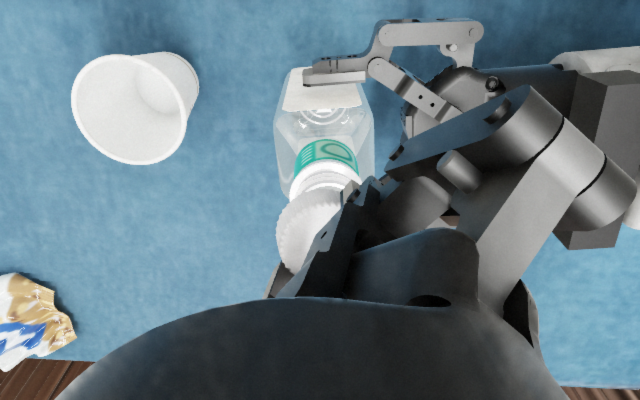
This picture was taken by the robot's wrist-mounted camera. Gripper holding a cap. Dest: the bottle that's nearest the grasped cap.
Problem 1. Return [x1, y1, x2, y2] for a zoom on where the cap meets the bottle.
[250, 140, 400, 290]
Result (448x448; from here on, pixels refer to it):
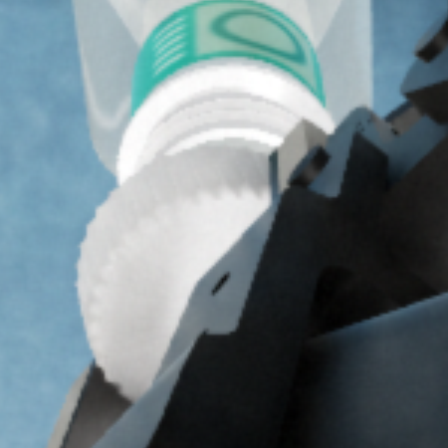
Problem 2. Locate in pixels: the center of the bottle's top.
(233,215)
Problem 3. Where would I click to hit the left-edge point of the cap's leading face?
(75,280)
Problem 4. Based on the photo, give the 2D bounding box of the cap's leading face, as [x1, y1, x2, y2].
[75, 142, 336, 378]
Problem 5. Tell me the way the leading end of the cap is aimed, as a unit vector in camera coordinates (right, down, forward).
[-0.19, -0.41, 0.89]
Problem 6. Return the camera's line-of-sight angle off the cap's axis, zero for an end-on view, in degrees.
30.0 degrees
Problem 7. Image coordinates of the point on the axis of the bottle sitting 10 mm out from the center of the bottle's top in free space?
(234,249)
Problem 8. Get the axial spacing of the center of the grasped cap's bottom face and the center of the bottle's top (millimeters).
22.1 mm
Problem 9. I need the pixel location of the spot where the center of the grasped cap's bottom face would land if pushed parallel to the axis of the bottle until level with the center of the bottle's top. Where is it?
(208,189)
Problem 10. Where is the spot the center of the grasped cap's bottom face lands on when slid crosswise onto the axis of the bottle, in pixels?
(236,294)
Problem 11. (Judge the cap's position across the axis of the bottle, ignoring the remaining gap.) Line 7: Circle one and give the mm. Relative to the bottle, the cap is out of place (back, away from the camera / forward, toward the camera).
Forward, toward the camera, 4.9 mm
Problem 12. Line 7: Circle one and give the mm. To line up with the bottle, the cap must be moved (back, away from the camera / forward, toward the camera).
Back, away from the camera, 4.9 mm
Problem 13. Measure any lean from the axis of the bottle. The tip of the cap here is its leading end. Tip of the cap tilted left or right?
Left
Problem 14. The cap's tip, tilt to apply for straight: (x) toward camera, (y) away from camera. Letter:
x
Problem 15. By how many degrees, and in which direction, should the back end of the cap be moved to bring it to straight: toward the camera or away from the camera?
3.4°, away from the camera
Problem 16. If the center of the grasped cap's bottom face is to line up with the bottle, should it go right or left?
right
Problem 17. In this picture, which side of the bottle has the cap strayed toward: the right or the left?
It has strayed toward the left.
